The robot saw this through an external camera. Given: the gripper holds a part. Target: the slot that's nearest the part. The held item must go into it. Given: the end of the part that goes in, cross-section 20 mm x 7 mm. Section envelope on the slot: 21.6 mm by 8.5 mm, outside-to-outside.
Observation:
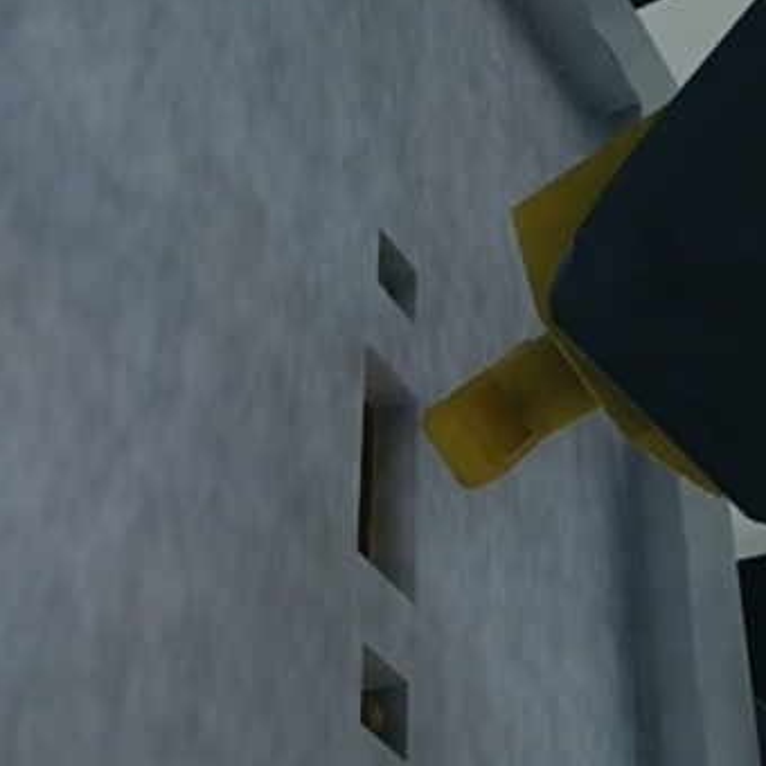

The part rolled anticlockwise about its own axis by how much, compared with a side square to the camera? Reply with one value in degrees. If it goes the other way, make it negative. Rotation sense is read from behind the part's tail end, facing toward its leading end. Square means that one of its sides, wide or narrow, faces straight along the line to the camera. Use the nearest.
3
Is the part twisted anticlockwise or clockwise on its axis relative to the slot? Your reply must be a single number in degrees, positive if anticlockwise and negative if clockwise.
-41
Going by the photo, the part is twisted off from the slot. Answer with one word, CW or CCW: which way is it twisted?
CW
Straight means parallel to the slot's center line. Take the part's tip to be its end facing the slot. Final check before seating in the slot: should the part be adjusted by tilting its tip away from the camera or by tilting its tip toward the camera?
It should be adjusted by tilting its tip 5° toward the camera.
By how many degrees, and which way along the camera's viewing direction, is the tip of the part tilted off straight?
5° away from the camera
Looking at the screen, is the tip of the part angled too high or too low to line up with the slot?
Too low
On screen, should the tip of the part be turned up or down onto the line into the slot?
up
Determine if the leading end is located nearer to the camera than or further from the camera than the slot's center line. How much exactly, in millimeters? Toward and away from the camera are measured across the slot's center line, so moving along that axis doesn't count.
nearer, 10 mm
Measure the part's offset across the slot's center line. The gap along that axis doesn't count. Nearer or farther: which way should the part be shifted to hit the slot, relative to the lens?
Farther
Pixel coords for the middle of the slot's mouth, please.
[391, 469]
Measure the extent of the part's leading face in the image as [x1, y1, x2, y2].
[408, 357, 545, 499]
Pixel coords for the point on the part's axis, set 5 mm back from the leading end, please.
[532, 393]
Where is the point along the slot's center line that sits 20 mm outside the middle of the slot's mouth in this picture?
[613, 406]
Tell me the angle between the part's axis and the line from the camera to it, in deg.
65°
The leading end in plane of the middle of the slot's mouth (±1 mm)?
no
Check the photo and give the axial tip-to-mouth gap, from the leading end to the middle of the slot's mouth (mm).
13 mm
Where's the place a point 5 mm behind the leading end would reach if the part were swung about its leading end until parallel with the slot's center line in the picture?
[541, 405]
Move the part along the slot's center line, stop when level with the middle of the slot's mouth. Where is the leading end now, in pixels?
[340, 464]
